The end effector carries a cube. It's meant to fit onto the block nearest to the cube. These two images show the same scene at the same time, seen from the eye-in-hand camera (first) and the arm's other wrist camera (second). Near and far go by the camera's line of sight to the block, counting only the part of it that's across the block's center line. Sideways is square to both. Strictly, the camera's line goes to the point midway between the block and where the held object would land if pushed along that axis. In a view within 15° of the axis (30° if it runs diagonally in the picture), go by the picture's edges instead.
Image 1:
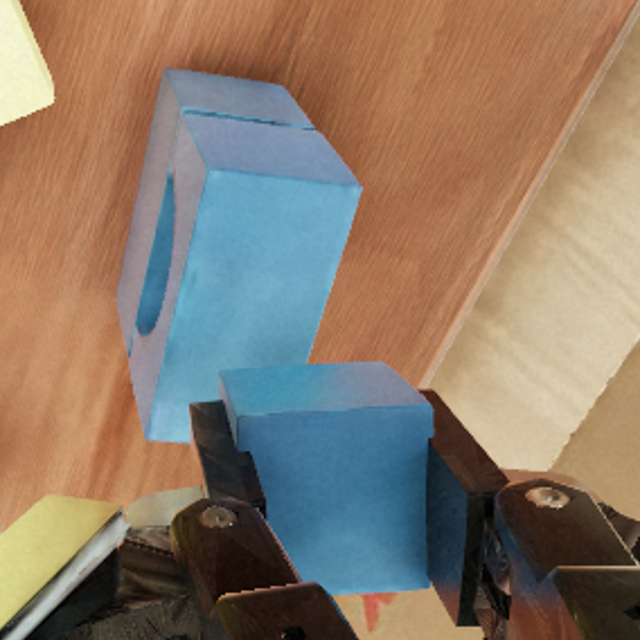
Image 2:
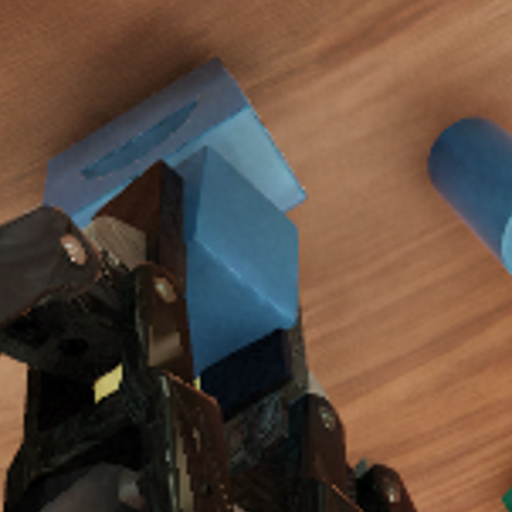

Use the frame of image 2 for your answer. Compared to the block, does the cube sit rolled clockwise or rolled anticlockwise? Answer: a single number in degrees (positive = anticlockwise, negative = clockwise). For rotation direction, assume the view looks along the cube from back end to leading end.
12
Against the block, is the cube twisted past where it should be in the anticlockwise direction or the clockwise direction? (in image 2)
anticlockwise
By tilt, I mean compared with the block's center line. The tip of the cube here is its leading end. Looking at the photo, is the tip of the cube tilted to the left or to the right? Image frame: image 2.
To the right.
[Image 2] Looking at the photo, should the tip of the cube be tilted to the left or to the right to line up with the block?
To the left.
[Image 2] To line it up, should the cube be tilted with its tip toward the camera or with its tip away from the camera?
Tilt it 15° with its tip away from the camera.
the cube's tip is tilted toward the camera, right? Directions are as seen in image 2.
yes
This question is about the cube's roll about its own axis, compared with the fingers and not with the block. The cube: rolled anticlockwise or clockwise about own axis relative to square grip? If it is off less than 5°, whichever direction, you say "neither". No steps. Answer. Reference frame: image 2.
neither
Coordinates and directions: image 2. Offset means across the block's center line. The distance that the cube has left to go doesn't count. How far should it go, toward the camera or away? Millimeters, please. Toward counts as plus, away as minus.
-9.2 mm
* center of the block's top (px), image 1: [247, 323]
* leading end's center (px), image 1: [301, 445]
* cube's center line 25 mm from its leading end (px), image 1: [332, 496]
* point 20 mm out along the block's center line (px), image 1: [271, 381]
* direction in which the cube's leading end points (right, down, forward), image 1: [-0.02, -0.22, 0.98]
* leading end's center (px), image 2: [203, 220]
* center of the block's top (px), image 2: [174, 218]
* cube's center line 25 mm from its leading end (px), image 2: [191, 303]
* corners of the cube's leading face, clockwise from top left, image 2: [108, 213], [207, 141], [300, 226], [200, 288]
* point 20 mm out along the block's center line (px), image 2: [181, 253]
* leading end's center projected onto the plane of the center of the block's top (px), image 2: [191, 178]
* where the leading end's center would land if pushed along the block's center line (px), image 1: [267, 365]
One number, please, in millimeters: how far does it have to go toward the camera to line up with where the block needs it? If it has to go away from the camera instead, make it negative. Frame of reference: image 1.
+11.2 mm
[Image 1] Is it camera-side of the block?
No.
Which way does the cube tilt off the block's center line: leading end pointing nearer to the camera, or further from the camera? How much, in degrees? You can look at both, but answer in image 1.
further, 21°
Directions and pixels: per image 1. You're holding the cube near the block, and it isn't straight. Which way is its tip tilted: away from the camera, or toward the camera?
away
